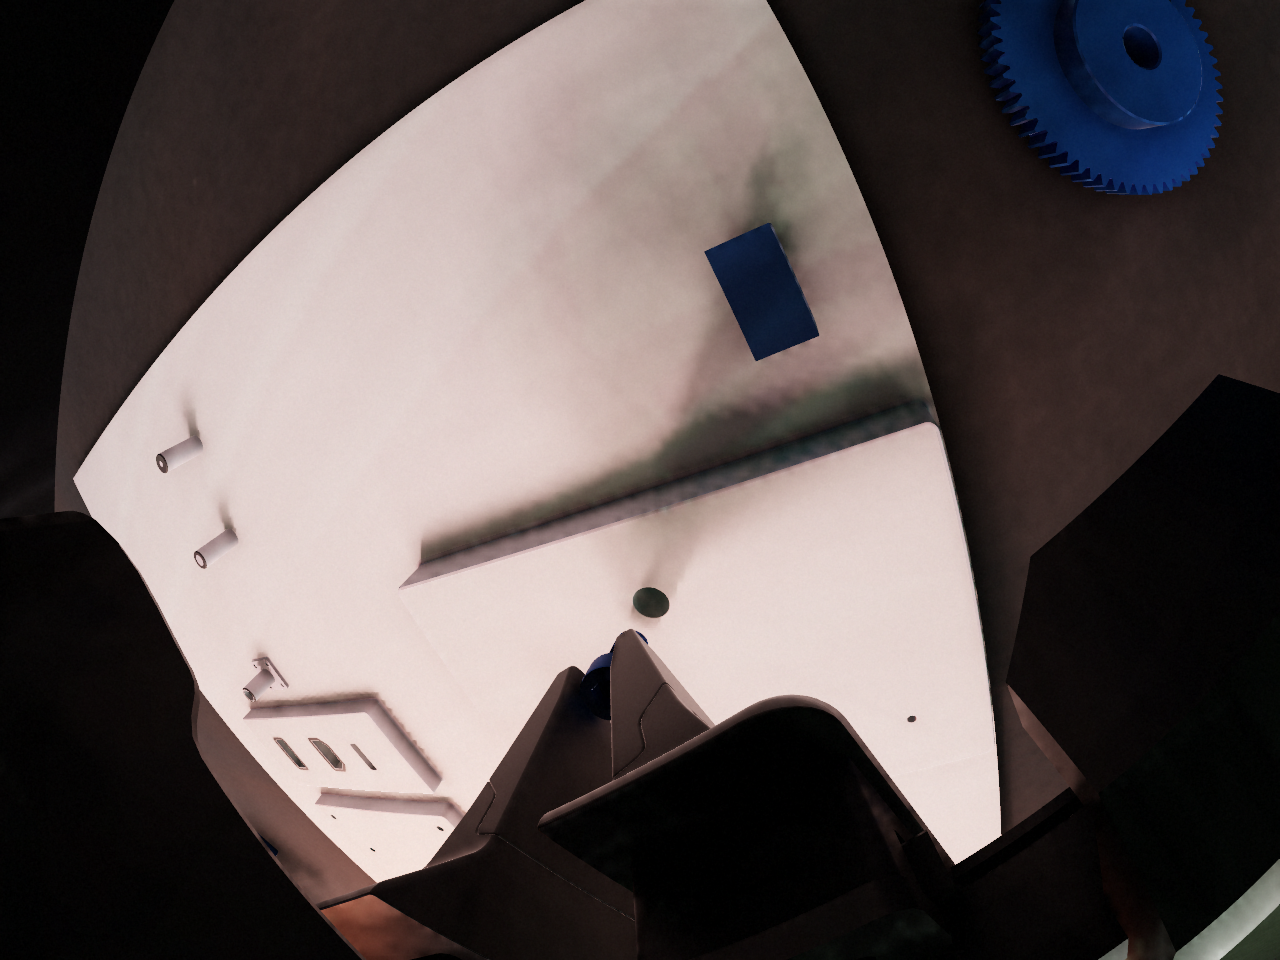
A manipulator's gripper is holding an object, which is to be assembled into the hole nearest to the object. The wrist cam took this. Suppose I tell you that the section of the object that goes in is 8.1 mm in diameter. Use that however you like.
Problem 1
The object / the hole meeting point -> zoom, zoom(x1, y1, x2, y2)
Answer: zoom(570, 560, 700, 690)
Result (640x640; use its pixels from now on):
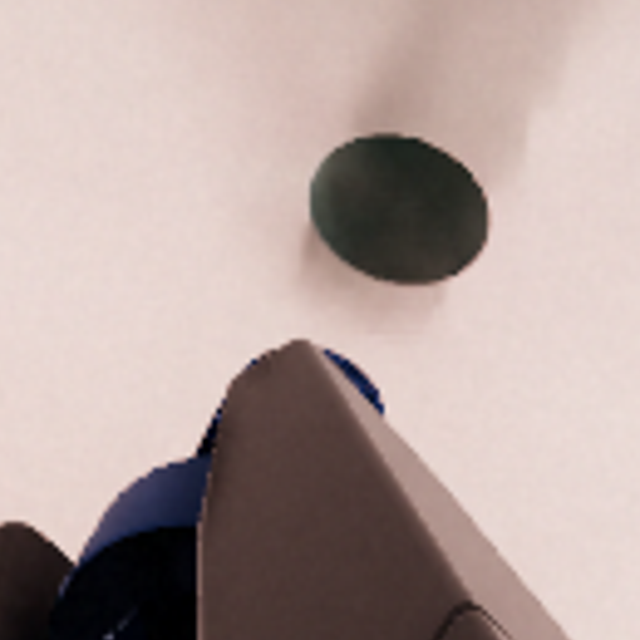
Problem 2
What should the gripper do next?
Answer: Swing the object's tail end 19° away from the camera, pivoting on its leading end. Shift the object 0.7 mm right and 9.8 mm towards the camera. Then push it straight in.
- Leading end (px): (305, 416)
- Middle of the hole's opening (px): (398, 211)
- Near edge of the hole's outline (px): (424, 143)
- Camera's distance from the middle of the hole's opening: 14.7 cm
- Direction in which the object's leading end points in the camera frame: [0.15, -0.10, 0.98]
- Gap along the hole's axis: 5.8 mm
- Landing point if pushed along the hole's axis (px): (333, 345)
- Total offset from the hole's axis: 9.8 mm
